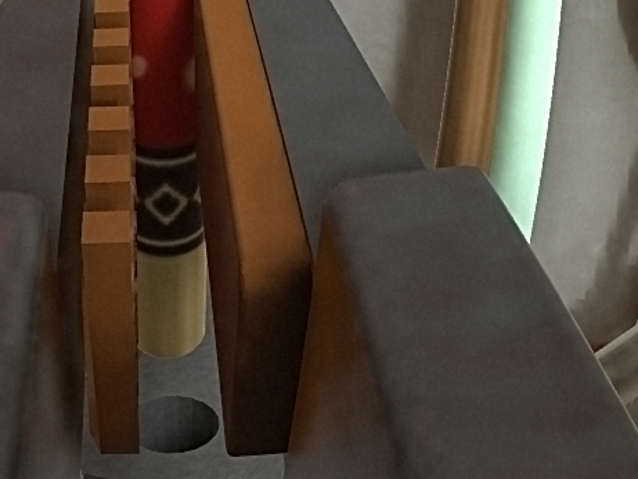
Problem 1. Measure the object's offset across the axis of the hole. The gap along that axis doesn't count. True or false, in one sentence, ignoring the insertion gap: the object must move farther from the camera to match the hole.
False, it must not move farther from the camera.
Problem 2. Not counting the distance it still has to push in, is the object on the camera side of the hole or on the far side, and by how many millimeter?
On the far side, 3.2 mm.
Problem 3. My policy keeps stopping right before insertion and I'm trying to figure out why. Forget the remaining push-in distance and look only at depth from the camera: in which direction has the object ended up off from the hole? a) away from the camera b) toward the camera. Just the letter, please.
a
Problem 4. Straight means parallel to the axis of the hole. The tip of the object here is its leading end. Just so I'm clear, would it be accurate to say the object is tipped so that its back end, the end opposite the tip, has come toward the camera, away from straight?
Yes
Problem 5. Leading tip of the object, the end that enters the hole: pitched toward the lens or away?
Away
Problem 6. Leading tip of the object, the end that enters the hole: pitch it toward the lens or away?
Toward the lens
